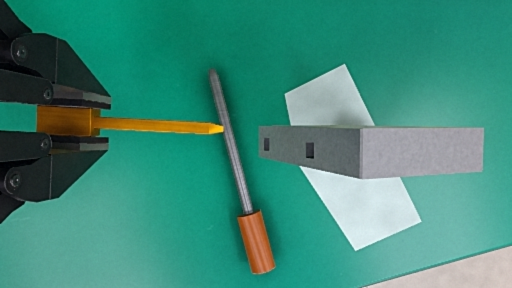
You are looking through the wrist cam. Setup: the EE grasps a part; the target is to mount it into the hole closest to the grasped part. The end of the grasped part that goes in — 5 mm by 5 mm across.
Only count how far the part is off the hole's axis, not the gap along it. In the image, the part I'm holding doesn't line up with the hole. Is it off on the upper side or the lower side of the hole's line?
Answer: upper
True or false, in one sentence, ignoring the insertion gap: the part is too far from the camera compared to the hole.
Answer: True, it is too far from the camera.
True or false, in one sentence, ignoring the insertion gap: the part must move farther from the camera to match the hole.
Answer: False, it must not move farther from the camera.
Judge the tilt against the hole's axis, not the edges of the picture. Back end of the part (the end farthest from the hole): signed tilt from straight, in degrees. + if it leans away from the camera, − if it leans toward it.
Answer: 19°
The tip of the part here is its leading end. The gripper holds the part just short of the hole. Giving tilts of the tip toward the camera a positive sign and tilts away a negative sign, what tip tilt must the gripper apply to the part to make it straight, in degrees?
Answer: -19°
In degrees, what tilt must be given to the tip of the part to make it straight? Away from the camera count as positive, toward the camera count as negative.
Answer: +19°
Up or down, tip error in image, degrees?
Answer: Down 4°
